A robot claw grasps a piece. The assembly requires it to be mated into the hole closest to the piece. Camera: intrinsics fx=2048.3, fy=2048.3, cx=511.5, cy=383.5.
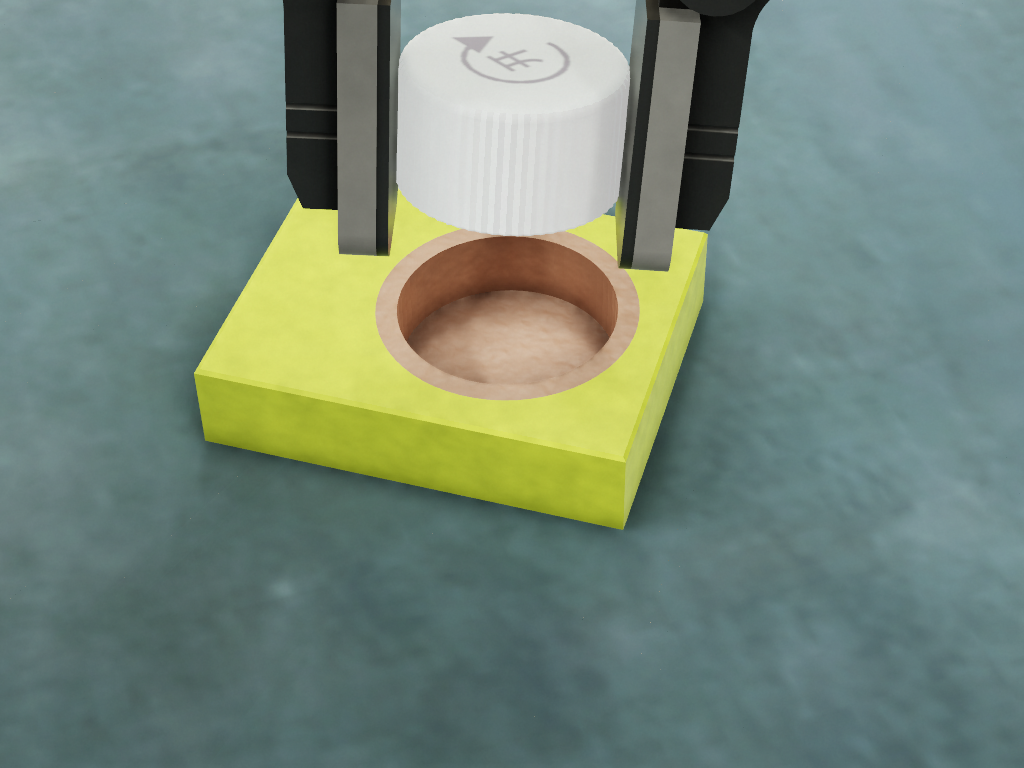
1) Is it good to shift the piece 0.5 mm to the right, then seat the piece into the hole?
No. That move goes the wrong way. Swing the piece's tail end 4° to the left and 9° toward the viewer, pivoting on its bottom. Move the piece 0.5 mm to the left. Then slide it straight in.
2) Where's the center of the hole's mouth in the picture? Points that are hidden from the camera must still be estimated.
(507, 307)
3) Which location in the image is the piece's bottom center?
(508, 179)
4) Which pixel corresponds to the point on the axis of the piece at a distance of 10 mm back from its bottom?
(512, 115)
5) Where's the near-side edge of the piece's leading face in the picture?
(511, 237)
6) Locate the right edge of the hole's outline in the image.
(618, 305)
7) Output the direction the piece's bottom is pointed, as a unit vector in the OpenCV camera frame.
[-0.05, 0.82, 0.57]
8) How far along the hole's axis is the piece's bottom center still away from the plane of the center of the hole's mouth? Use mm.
24.1 mm
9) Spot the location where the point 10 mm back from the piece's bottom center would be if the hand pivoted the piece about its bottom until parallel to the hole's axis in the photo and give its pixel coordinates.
(507, 121)
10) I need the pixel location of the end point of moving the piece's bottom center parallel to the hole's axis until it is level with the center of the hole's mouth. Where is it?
(510, 307)
